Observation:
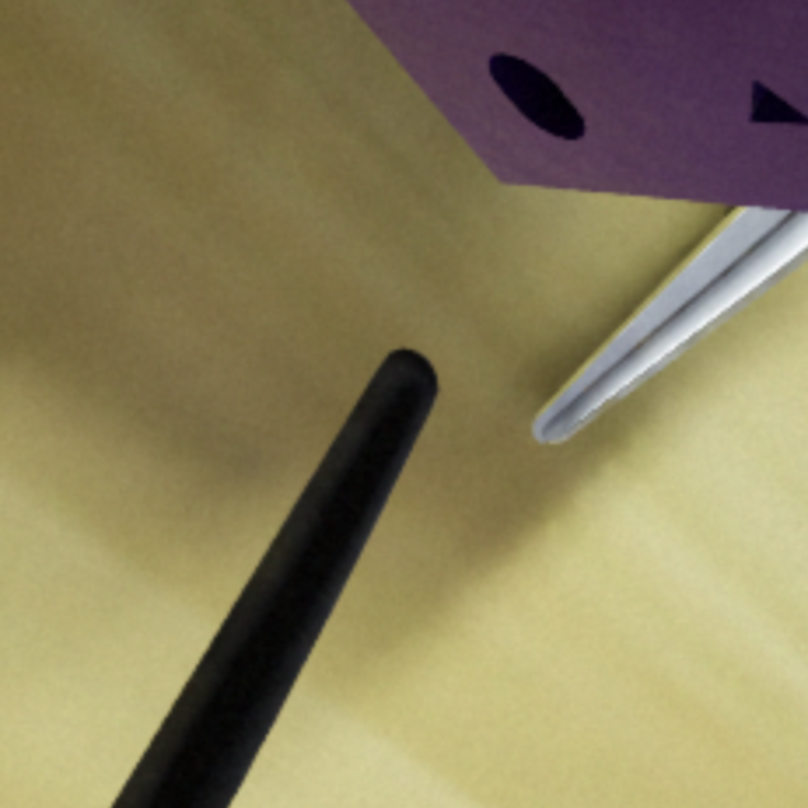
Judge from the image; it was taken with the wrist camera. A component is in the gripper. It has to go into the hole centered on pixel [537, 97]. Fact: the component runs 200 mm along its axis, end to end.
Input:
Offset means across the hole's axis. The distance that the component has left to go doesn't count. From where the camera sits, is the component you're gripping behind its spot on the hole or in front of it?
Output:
Behind

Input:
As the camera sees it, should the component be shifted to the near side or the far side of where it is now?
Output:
the near side

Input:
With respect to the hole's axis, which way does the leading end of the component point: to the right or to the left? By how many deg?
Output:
0°

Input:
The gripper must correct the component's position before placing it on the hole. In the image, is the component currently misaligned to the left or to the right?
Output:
To the right

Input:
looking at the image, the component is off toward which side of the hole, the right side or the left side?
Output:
the right side

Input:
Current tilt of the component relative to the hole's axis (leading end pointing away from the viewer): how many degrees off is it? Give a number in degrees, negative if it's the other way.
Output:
0
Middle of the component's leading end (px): [422, 357]
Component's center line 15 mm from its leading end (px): [290, 593]
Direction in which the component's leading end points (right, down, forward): [0.47, -0.81, 0.36]
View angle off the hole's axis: 63°
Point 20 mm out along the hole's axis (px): [364, 397]
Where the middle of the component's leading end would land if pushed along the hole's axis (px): [537, 154]
